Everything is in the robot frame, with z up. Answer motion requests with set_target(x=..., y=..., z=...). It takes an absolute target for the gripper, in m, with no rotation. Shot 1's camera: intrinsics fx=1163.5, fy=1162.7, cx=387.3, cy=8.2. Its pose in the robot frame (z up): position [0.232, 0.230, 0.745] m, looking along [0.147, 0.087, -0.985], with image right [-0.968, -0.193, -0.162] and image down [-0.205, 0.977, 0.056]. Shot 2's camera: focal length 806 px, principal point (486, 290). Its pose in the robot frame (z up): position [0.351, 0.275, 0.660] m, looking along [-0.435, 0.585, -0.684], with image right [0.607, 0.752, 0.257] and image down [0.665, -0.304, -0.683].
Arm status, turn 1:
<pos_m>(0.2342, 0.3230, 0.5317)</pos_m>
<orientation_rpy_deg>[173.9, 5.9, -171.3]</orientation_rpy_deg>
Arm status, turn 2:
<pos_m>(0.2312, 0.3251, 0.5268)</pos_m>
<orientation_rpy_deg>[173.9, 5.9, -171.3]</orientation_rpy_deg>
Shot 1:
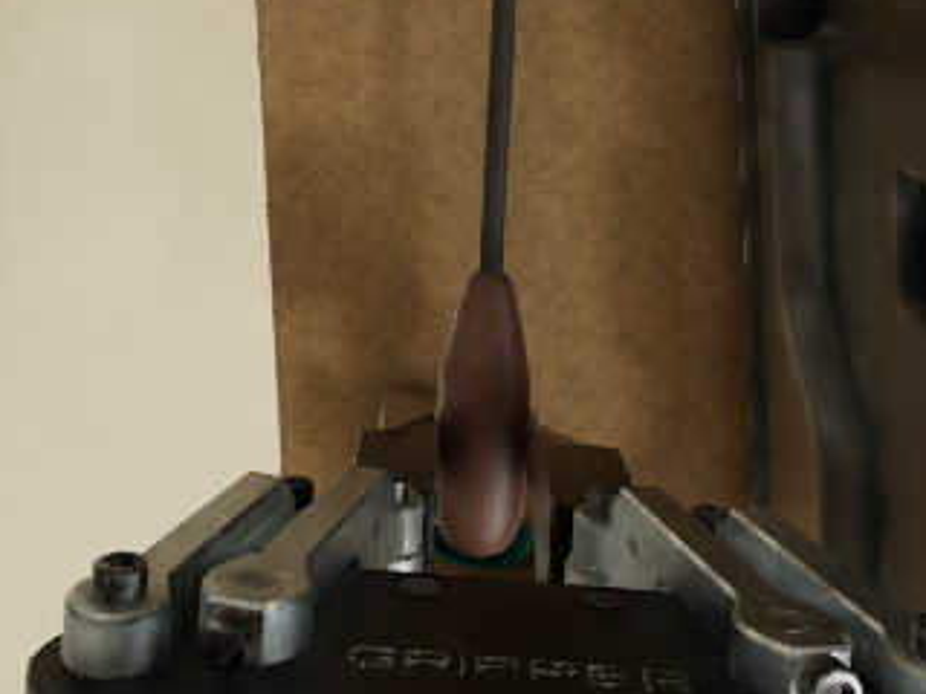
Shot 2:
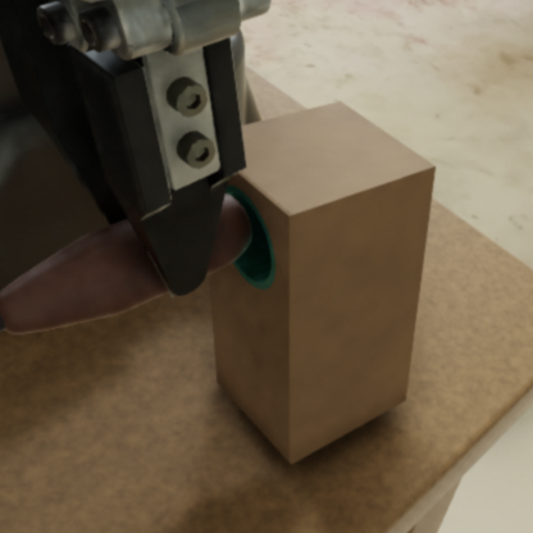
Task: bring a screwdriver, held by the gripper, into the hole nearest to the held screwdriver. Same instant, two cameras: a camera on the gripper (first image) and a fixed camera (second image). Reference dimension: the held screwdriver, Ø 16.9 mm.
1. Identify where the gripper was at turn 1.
(0.2342, 0.3230, 0.5317)
